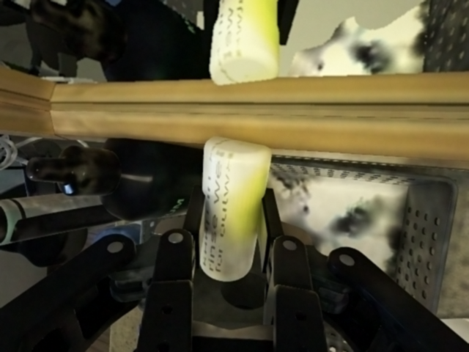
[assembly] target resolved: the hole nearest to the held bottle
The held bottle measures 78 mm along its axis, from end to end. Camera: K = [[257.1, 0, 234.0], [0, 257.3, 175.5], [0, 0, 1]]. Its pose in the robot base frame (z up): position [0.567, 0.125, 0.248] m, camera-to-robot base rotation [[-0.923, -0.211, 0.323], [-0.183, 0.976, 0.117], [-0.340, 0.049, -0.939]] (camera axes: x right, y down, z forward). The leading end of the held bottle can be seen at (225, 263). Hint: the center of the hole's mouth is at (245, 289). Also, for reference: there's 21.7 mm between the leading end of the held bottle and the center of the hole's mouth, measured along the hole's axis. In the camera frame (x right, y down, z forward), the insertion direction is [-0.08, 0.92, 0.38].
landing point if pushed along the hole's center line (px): (223, 290)
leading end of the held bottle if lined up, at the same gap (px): (249, 262)

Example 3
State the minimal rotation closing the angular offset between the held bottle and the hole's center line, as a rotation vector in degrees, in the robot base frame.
[6, 1, 3]

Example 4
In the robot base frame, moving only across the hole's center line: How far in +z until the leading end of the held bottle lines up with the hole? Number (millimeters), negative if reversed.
-7.2

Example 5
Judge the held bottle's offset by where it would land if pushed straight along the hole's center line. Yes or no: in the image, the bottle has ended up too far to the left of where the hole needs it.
Yes

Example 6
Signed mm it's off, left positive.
14.1 mm

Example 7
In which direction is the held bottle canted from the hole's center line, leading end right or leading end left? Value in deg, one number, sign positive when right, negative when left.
-0.8

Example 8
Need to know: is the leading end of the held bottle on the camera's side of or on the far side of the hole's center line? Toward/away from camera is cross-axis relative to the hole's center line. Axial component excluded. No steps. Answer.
camera's side

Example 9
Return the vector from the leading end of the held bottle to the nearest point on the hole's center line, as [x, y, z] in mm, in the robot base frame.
[-12.4, -2.2, -7.2]

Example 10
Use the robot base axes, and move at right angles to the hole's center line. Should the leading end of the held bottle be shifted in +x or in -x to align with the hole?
-x

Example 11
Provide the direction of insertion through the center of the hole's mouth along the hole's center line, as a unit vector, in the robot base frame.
[0.00, 0.96, -0.29]

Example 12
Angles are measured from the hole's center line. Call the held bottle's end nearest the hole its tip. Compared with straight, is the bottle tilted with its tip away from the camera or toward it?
It's tilted with its tip away from the camera.

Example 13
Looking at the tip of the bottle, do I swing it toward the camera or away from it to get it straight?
Toward
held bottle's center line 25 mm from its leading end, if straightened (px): (228, 228)
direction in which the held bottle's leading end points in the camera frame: [-0.08, 0.87, 0.48]
